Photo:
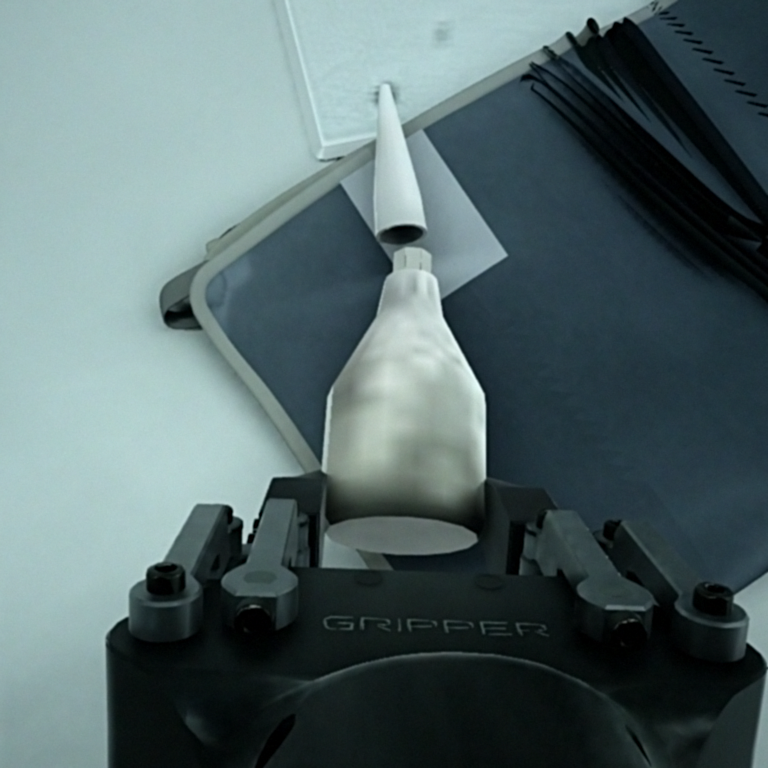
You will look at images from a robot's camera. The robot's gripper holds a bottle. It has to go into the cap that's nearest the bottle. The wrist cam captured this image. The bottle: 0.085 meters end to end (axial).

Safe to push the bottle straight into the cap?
No. Tilt the bottle's back end 8 degrees right and 11 degrees away from the camera, pivoting on its leading end. Shift the bottle 2.5 mm left and 0.7 mm toward the camera. Then guide it straight in.

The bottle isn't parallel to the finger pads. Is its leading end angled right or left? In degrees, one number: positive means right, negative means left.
1

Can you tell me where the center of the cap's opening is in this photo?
[401, 235]

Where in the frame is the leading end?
[412, 257]

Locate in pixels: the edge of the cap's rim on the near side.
[400, 225]

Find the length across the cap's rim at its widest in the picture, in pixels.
44 px

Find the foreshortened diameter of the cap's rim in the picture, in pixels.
18 px

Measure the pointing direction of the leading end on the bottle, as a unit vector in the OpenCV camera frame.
[0.05, -0.91, 0.41]

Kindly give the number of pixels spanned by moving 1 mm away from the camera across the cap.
1.4

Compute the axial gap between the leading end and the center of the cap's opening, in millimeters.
7.4 mm

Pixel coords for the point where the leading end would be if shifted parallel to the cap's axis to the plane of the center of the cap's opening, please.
[409, 235]
